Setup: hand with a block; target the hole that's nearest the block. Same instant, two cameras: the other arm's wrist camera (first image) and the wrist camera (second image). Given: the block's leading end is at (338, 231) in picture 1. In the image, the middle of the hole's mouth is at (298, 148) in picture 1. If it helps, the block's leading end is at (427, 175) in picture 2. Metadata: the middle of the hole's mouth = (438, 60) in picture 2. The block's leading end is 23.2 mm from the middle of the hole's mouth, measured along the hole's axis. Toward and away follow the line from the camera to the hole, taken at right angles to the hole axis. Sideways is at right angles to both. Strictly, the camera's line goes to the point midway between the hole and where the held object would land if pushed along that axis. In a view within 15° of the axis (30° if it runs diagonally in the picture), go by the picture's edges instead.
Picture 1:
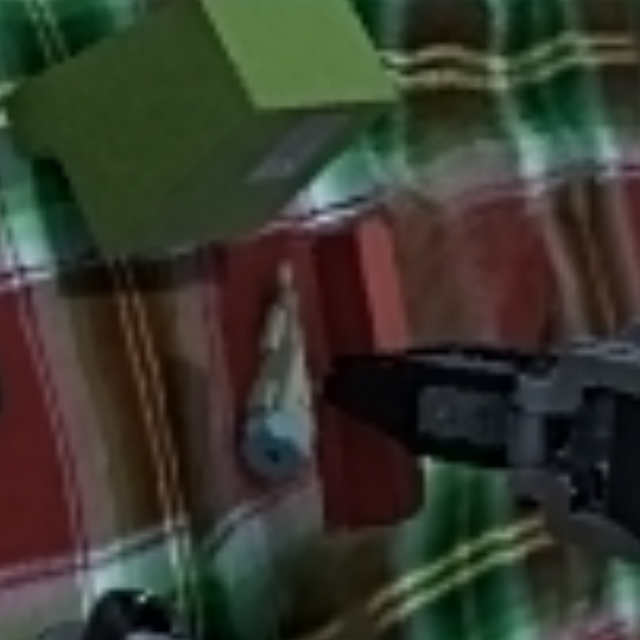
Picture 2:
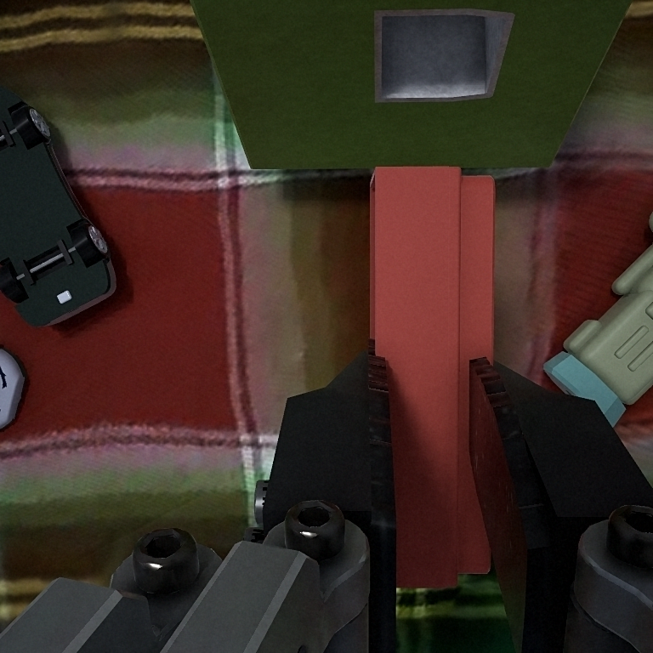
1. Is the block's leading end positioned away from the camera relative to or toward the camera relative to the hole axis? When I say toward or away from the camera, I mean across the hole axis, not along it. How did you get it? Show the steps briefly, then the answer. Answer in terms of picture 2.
Picture 2: leading end at (427, 175), hole at (438, 60)
Picture 1: leading end at (338, 231), hole at (298, 148)
Let g be the gap along the axis, d the offset away from picture 2's camera, and s the offset to the right in picture 2
s ≈ -2.0 mm
In picture 2 it looks 18.2 mm out along the axis: 0.83 g + 0.56 d = 18.2
In picture 1 it looks -0.2 mm across the axis (down is positive): 0.82 d - 0.57 s = -0.2
Solving: g = 23.0 mm, d = -1.6 mm
Answer: toward
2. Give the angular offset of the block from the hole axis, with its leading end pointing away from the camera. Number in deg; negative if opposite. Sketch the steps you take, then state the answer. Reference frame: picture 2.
If it were straight, the block would be seen about 64° from end-on
It's seen about 83° from end-on
Its rear end leans 83 - 64 = 19° away from the camera, so its leading end points toward the camera
Answer: -19
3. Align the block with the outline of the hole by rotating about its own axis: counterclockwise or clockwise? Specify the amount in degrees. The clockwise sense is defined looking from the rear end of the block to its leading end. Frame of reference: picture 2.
3° counterclockwise
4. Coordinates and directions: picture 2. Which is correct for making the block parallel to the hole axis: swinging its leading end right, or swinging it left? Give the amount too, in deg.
1° left
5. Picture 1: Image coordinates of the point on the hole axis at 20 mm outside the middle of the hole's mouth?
(333, 221)
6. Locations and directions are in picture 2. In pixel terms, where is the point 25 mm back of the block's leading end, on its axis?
(426, 323)
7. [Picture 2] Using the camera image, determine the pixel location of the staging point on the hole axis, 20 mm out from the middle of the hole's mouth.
(439, 162)
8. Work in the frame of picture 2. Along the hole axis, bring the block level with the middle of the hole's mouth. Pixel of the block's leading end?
(426, 55)
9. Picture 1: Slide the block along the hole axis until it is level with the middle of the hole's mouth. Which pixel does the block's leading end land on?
(297, 145)
